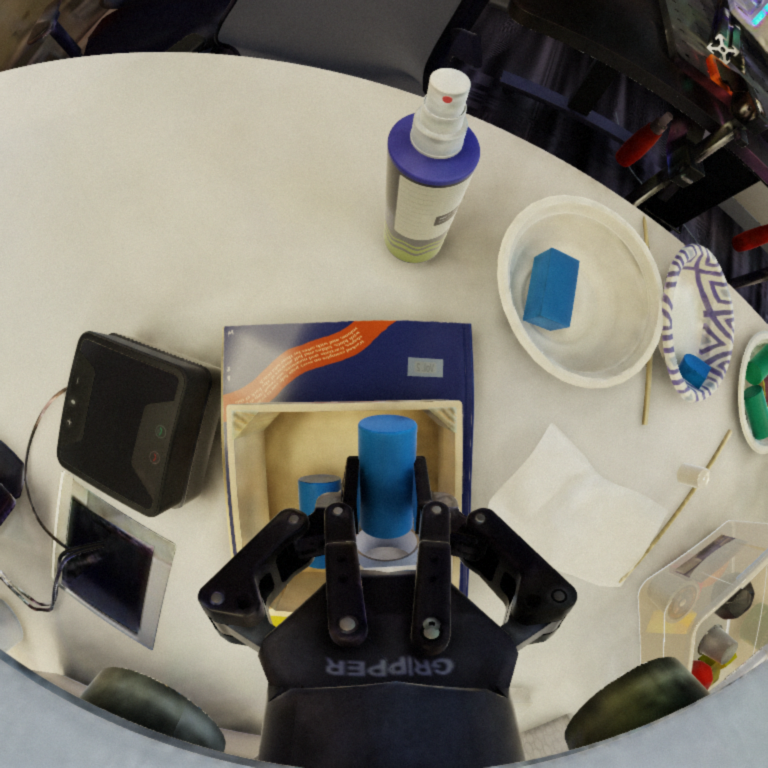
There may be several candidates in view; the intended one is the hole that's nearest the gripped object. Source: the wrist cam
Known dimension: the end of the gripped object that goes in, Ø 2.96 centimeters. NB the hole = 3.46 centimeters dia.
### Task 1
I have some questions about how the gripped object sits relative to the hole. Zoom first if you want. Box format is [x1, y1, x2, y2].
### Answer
[290, 370, 500, 580]
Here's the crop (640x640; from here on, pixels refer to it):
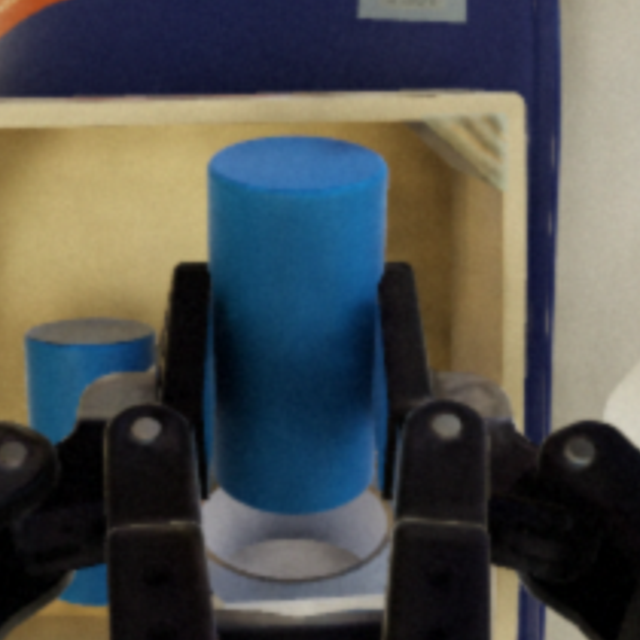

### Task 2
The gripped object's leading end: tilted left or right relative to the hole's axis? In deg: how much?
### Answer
1 deg left

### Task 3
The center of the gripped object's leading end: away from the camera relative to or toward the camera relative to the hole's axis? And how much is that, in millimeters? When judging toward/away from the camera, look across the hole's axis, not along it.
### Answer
4 mm away
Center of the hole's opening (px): [292, 519]
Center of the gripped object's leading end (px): [293, 471]
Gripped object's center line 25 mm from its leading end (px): [294, 352]
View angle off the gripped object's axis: 56 deg
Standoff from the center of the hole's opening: 9 mm
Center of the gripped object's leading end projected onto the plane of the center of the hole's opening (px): [293, 508]
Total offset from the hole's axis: 4 mm
